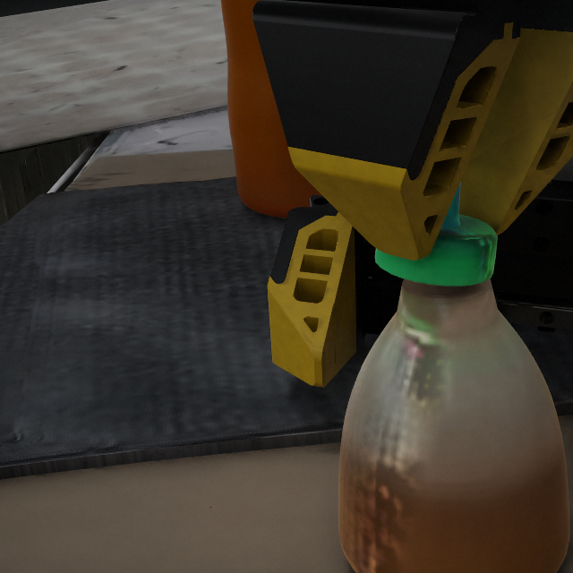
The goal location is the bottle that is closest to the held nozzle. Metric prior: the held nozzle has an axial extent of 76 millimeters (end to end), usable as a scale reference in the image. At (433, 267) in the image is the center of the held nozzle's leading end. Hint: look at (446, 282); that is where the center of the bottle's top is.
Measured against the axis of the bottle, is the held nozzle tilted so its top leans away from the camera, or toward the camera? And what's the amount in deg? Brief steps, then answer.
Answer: If it were straight, the held nozzle would be seen about 68° from end-on
It's seen about 73° from end-on
Its top leans 73 - 68 = 5° away from the camera, so its lower end points toward the camera
Final answer: away, 5°
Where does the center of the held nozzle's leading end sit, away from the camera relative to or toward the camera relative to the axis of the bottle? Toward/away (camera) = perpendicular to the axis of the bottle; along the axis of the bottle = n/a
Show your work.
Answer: Lower end at (433, 267), bottle at (446, 282)
Gap along the axis ≈ 5.0 mm
Pushed straight on, it lands at (433, 284)
Its miss has a component of 2.0 px toward the camera
Scale that way ≈ 1.45 px/mm
Offset = 2.0 / 1.45 = 1.4 mm
Final answer: toward
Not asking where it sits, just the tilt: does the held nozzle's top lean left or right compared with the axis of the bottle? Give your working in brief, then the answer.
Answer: Lower end at (433, 267)
10 mm back along its center line: (438, 232)
If it were straight, that would be at (432, 233)
The difference has a component of 6.0 px right
At about 3.78 px/mm, that's 6.0 / 3.78 = 1.6 mm
Its top leans asin(1.6 / 10) = 9° that way, so its lower end points left
Final answer: right
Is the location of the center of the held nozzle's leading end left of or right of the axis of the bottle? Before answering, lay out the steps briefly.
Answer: Lower end at (433, 267), bottle at (446, 282)
Gap along the axis ≈ 5.0 mm
Pushed straight on, it lands at (433, 284)
Its miss has a component of 12.6 px left
Scale that way ≈ 3.71 px/mm
Offset = 12.6 / 3.71 = 3.4 mm
Final answer: left
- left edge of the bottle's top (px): (400, 283)
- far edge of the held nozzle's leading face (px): (432, 251)
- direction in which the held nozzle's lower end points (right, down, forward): [-0.09, 0.94, 0.32]
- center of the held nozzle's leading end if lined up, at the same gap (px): (445, 265)
